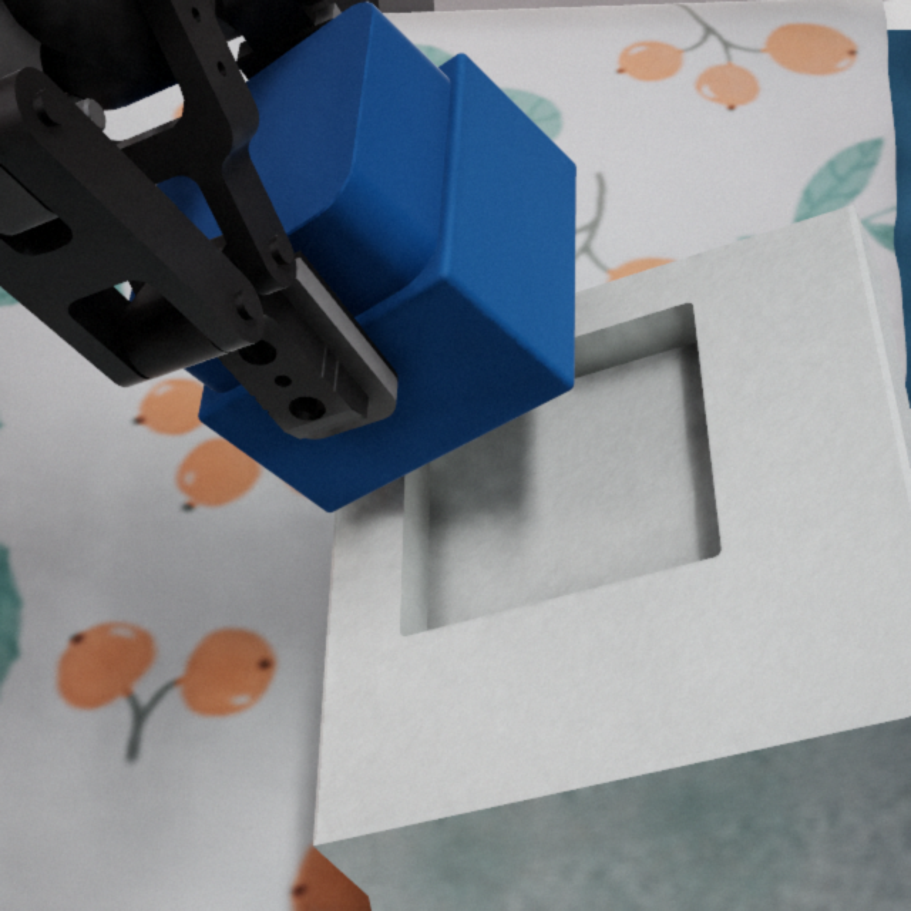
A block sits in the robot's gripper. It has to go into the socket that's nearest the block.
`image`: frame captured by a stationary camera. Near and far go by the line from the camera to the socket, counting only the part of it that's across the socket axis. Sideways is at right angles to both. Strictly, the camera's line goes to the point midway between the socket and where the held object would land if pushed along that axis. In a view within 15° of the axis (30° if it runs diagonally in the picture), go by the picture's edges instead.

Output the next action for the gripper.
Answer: Swing the block's tail end 13.8 deg right and 8.0 deg to the near side, pivoting on its leading end. Twist it 2.2 deg counterclockwise, as seen from its tail end. Move the block 2 mm right and 31 mm to the near side. Then slide it straight in.
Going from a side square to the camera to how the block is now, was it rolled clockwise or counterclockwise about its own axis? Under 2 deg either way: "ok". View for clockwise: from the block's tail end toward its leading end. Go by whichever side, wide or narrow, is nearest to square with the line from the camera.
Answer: Clockwise
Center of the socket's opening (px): (550, 464)
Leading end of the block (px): (455, 338)
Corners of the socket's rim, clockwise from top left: (407, 388), (692, 300), (722, 555), (399, 637)
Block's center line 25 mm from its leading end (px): (372, 268)
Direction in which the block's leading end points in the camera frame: [0.65, 0.51, 0.56]
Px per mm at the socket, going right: 5.1
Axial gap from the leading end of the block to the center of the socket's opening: 14 mm
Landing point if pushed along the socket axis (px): (483, 380)
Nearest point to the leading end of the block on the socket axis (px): (523, 422)
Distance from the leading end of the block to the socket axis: 31 mm
